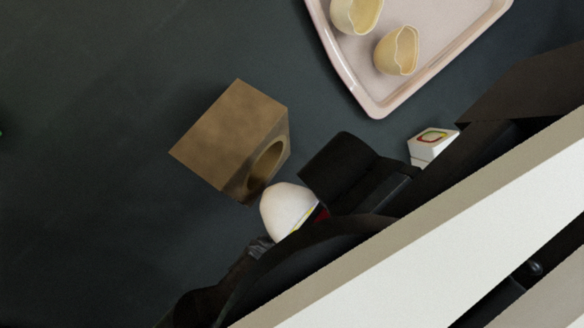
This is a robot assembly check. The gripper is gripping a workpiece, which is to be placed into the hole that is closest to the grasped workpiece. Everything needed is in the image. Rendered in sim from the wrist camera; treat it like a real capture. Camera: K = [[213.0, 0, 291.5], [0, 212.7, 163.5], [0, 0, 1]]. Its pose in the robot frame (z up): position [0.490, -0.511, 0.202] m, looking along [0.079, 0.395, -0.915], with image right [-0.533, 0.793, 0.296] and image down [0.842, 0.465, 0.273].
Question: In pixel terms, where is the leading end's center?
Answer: (265, 189)
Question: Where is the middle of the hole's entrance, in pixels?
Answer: (266, 165)
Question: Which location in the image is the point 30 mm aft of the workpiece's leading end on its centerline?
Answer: (299, 220)
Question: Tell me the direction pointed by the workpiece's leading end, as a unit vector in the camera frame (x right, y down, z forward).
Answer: [-0.74, -0.61, 0.28]
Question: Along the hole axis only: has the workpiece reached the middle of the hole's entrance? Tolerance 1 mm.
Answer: no
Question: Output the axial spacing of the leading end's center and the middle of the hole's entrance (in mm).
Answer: 9.3 mm
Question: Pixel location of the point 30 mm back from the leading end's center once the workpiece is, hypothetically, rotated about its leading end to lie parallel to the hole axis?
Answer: (302, 215)
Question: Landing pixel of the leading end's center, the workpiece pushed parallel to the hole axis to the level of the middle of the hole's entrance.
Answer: (254, 181)
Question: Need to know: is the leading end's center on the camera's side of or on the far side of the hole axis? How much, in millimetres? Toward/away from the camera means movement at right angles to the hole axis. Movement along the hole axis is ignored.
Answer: Can't tell exactly from this view: somewhere between 3.0 mm to the camera's side and 8.0 mm to the far side. I'd look again from closer, or from another side.
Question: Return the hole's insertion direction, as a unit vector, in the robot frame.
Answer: [0.00, -0.82, -0.57]
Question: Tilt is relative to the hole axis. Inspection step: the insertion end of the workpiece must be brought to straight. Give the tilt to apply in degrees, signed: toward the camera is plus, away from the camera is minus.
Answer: 5°
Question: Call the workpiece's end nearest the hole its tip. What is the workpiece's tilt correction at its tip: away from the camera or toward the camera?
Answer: The tip needs 5° toward the camera.
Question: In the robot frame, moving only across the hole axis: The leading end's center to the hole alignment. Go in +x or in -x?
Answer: -x
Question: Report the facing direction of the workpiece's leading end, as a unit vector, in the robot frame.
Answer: [-0.09, -0.76, -0.65]
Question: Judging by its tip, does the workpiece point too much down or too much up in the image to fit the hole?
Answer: up
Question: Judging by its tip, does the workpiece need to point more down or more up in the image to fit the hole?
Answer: down
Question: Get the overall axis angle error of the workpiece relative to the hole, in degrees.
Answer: 8°
